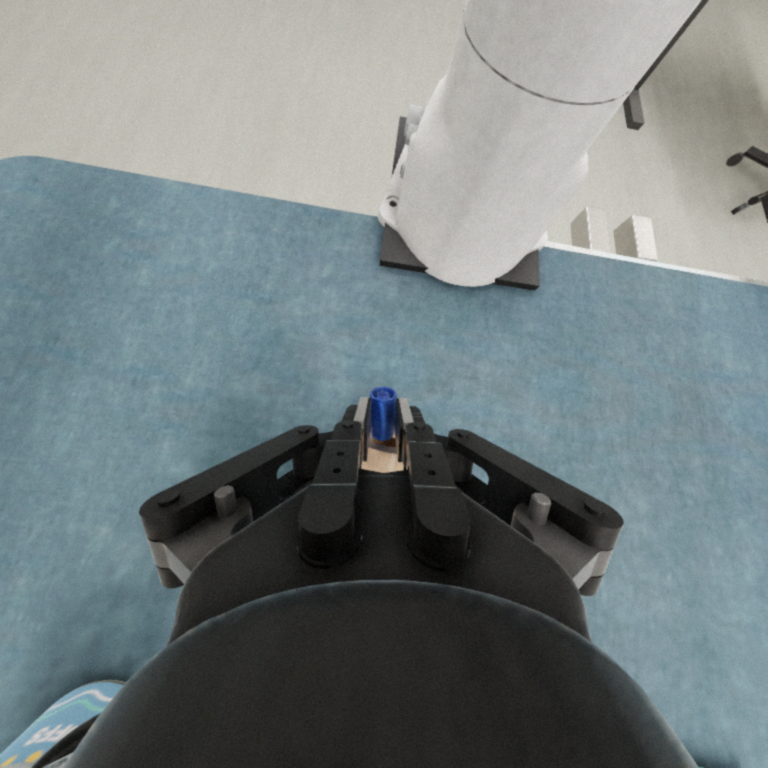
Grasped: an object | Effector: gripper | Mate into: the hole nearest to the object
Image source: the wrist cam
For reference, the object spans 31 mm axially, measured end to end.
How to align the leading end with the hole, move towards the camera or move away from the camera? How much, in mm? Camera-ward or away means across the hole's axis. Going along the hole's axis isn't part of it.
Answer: Hard to tell from this view: probably between 1.0 mm towards and 9.0 mm away. A closer look or another angle would help.
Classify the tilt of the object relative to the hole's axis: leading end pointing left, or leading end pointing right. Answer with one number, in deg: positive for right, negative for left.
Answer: 6
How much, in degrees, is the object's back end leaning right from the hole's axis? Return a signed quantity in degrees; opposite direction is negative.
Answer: -6
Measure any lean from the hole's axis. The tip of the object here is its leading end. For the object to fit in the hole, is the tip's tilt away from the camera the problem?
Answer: Yes
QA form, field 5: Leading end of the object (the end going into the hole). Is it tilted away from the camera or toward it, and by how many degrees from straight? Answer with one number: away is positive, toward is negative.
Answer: 26°
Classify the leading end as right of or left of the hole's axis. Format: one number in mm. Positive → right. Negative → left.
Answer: -5.3
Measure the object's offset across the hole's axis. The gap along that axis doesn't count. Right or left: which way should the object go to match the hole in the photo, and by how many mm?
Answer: Right, 5.3 mm
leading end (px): [382, 433]
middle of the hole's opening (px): [389, 441]
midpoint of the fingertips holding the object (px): [383, 417]
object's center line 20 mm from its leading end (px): [382, 408]
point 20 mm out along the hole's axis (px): [394, 411]
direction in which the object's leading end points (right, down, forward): [-0.02, 0.87, 0.50]
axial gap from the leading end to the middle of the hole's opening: 4.7 mm
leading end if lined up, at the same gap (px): [390, 434]
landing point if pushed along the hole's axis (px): [381, 440]
